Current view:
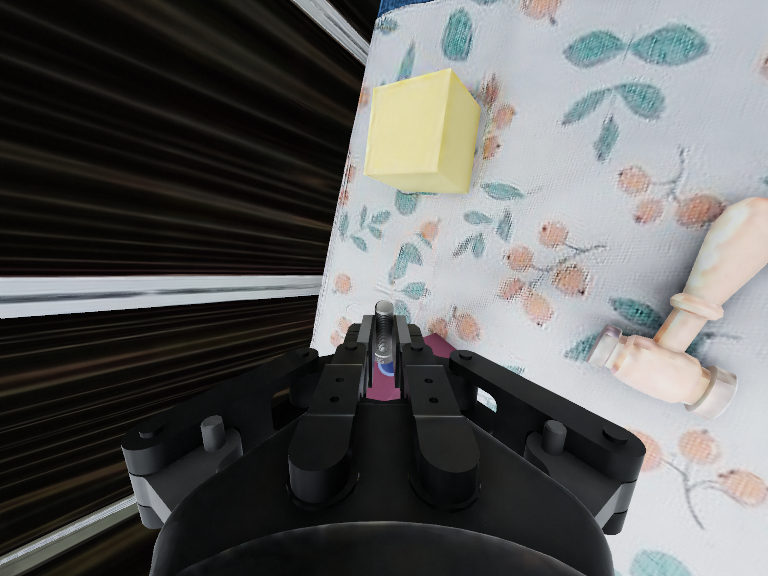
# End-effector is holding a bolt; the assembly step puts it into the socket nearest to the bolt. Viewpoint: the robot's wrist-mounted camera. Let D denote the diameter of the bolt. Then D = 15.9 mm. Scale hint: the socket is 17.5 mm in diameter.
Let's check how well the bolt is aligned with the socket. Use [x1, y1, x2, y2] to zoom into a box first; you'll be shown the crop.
[300, 270, 450, 420]
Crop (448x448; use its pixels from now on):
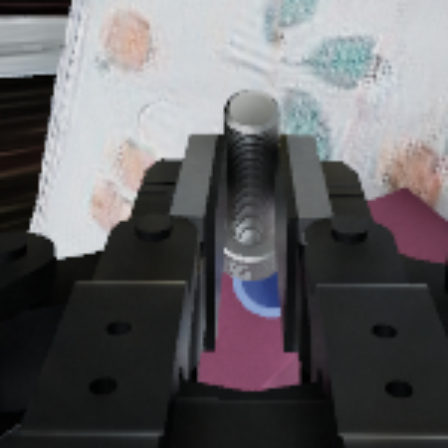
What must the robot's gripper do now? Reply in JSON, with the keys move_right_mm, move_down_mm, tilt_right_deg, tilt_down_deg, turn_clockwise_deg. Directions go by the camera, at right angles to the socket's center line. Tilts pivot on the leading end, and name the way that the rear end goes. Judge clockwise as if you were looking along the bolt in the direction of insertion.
{"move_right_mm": -0.6, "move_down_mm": 0.0, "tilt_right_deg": -23, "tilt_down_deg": 10, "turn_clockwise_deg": 0}
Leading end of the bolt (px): (250, 248)
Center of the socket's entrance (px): (275, 269)
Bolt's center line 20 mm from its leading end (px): (251, 199)
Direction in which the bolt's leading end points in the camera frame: [0.00, 0.65, 0.76]
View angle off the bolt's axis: 28°
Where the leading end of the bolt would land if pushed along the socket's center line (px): (277, 268)
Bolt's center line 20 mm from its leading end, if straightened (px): (210, 217)
